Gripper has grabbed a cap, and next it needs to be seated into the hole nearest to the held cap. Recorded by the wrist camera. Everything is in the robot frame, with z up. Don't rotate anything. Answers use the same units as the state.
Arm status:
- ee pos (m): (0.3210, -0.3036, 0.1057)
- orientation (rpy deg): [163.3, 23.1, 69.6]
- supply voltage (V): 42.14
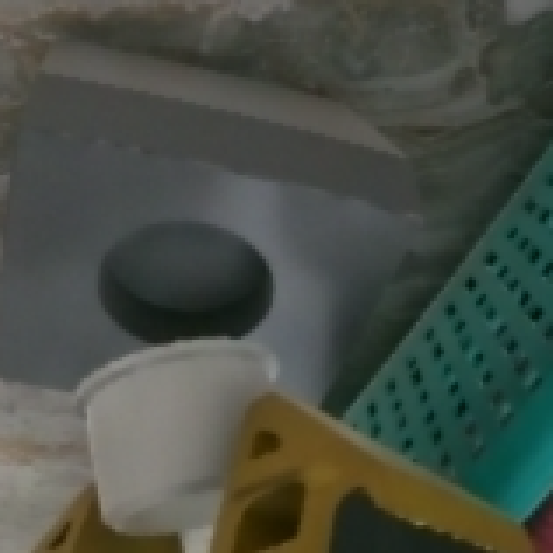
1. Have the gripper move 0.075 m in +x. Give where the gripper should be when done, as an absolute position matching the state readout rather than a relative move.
(0.3960, -0.3036, 0.1057)
